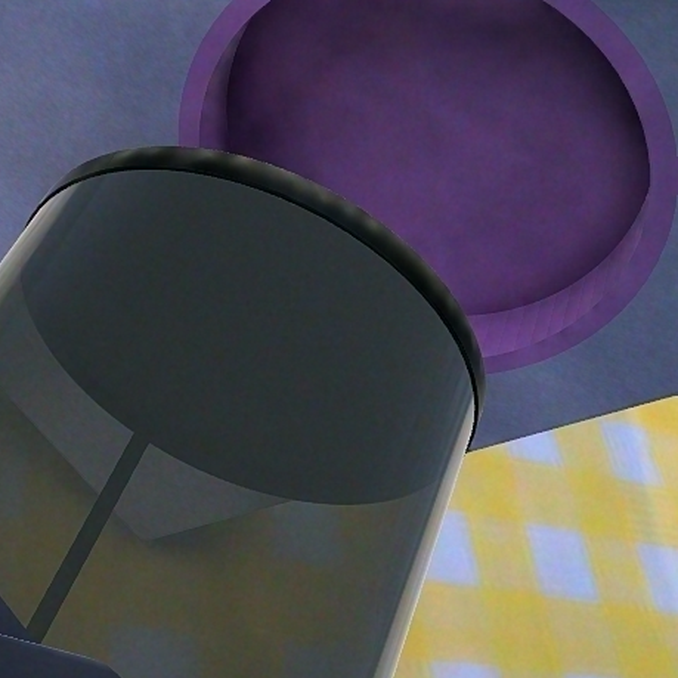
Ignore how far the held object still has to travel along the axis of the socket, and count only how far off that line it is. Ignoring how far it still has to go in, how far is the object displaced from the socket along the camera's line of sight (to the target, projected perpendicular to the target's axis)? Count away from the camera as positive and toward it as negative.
+14 mm

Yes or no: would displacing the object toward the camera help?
Yes

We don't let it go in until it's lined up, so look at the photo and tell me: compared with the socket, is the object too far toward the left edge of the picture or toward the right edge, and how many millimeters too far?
Toward the left edge, 13 mm

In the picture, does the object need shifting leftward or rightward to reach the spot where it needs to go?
It needs shifting rightward.

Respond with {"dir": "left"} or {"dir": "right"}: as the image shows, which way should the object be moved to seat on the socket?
{"dir": "right"}

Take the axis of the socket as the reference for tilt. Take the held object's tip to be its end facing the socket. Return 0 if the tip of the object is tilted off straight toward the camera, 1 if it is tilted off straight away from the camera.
0
